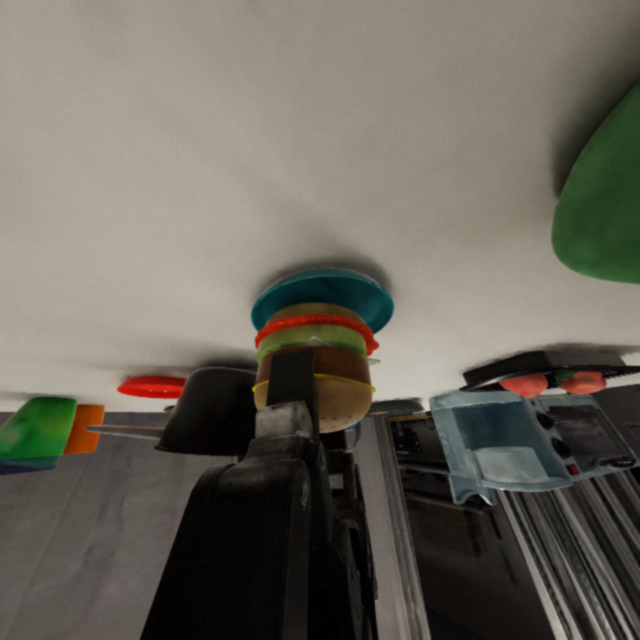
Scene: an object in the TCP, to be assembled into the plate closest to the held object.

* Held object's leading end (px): (317, 331)
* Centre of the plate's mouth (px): (323, 323)
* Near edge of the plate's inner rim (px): (321, 276)
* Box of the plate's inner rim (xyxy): [253, 276, 391, 348]
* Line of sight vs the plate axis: 60.6°
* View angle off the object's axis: 60.5°
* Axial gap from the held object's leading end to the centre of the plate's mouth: 5.4 mm
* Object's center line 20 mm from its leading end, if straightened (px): (319, 357)
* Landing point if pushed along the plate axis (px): (317, 324)

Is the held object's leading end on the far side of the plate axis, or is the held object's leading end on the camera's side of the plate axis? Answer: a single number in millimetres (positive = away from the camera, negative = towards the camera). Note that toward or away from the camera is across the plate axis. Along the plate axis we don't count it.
+1.0

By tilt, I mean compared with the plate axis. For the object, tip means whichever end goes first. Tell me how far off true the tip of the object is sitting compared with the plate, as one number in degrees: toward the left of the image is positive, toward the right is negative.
-5.1°

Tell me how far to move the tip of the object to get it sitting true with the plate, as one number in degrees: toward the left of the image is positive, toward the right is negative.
5.1°

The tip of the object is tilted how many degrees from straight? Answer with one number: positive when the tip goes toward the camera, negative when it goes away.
-2.4°
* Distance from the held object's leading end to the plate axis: 4.7 mm
